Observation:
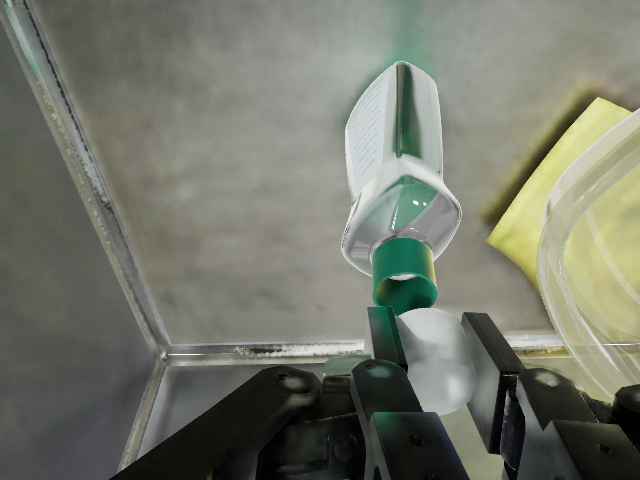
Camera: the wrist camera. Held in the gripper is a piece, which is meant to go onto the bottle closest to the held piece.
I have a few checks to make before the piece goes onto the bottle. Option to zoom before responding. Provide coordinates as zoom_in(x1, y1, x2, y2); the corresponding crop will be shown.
zoom_in(300, 230, 510, 440)
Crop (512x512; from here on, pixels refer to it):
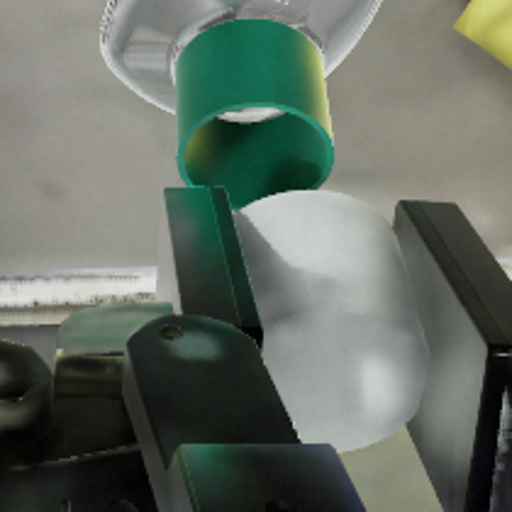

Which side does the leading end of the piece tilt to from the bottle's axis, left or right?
left

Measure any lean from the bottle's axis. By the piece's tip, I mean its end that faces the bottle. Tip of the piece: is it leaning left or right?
Left.

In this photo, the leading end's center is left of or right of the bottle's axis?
right

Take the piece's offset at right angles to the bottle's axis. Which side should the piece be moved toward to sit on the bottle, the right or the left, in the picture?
left

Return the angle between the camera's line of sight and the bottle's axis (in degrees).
46

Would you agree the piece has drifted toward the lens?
Yes

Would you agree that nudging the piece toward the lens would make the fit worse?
Yes

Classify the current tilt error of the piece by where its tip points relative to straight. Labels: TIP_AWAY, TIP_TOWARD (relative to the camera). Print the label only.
TIP_AWAY

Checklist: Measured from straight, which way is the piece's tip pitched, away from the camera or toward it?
The tip is pitched 5° away from the camera.

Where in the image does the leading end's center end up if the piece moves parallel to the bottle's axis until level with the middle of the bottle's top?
(287, 141)

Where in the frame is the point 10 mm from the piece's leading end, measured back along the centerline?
(313, 327)

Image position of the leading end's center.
(300, 263)

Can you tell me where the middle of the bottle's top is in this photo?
(255, 159)

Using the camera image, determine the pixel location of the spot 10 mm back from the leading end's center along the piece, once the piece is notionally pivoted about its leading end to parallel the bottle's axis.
(308, 333)

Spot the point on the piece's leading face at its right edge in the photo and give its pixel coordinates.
(400, 252)
